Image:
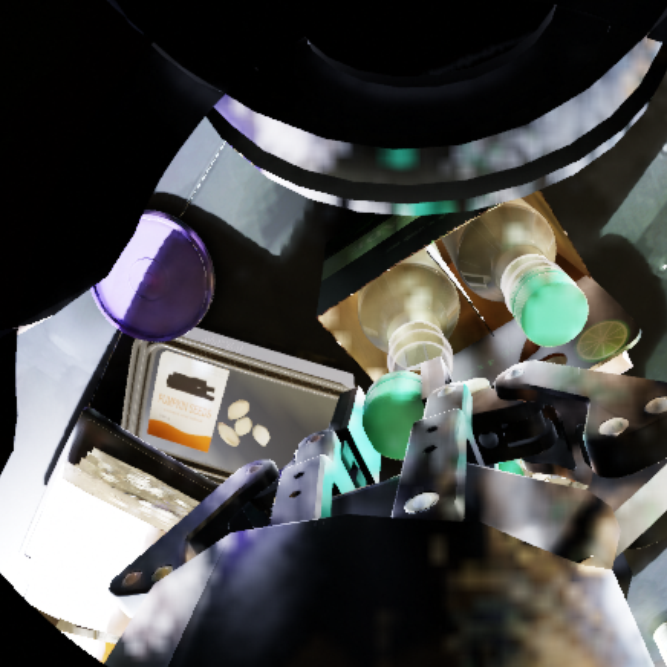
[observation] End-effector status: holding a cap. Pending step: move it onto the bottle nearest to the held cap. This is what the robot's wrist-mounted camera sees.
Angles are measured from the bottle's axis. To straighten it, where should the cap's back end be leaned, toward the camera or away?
It should be leaned away from the camera.
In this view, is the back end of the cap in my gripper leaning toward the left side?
Yes
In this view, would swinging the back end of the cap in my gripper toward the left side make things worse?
Yes
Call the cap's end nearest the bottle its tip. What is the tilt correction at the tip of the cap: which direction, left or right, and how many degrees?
Left, 3°
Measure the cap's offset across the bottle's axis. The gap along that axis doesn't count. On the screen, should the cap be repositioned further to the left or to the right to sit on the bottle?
It should be repositioned further to the right.
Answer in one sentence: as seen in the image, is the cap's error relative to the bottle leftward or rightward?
Its error is leftward.
